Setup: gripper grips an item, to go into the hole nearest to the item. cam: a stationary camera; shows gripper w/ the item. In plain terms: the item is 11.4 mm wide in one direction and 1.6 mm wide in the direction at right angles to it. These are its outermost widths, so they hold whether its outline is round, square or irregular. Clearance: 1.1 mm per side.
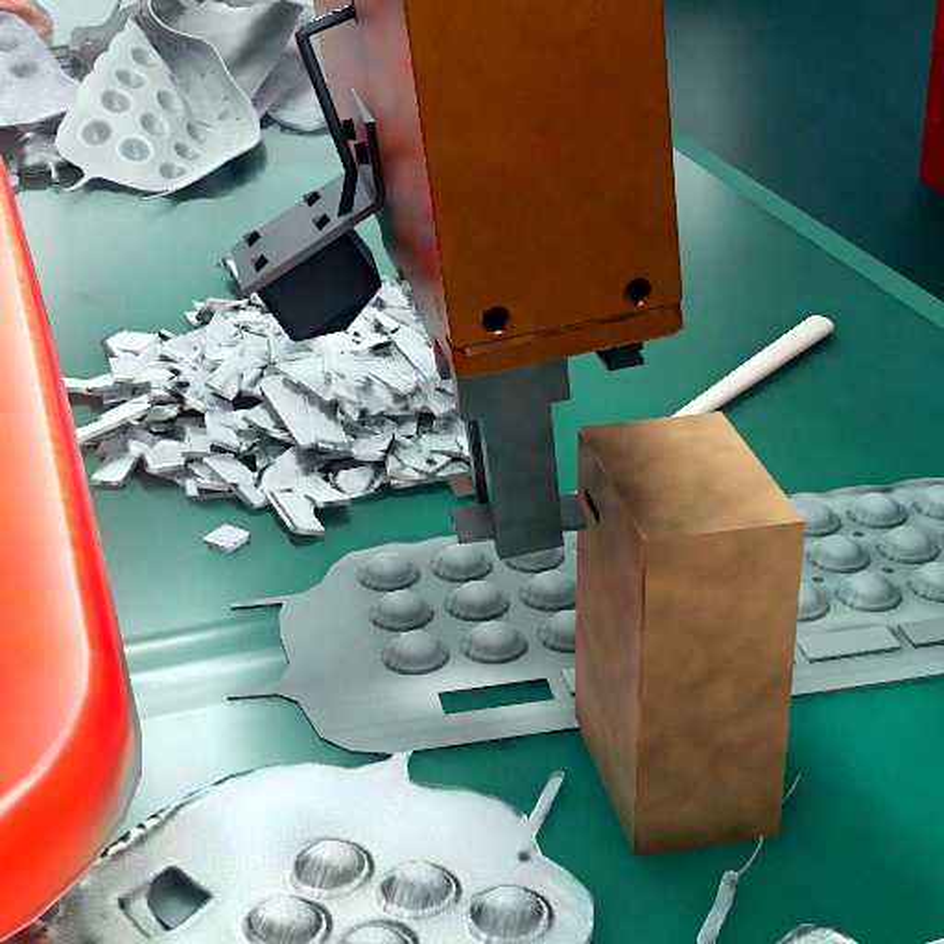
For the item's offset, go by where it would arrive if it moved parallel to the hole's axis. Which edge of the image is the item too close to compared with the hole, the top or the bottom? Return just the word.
bottom
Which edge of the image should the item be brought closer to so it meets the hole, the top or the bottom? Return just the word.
top
